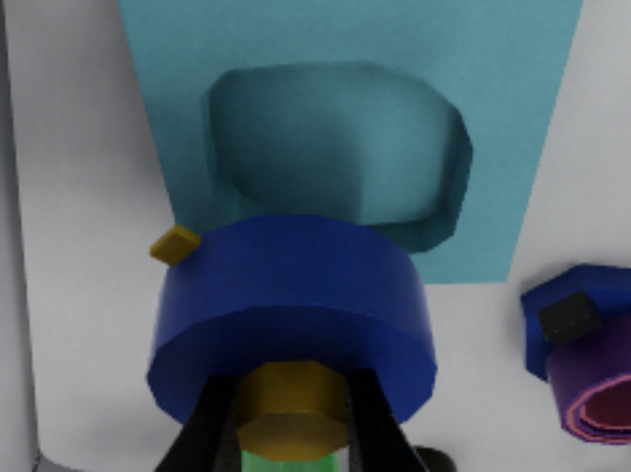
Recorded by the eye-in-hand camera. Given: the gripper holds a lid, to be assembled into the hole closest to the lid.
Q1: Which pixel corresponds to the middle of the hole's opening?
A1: (339, 173)
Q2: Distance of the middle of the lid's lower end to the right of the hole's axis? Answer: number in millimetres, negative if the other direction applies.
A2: -13.0
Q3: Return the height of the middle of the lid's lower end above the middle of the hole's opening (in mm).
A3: 26.2 mm
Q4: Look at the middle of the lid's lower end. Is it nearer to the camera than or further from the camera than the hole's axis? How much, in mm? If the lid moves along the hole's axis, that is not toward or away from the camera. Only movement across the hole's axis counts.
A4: Further, 23.5 mm
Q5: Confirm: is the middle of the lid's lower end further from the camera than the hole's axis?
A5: Yes
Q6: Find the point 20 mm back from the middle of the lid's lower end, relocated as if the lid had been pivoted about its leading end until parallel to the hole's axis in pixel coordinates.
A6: (291, 365)
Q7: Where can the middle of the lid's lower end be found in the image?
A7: (293, 302)
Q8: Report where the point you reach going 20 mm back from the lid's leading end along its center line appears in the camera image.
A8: (293, 365)
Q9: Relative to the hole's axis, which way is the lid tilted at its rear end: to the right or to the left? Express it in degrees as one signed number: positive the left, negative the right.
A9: -1
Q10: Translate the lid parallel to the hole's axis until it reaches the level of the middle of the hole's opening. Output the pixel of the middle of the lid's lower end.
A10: (294, 231)
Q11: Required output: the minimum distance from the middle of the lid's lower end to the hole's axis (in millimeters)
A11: 26.9 mm
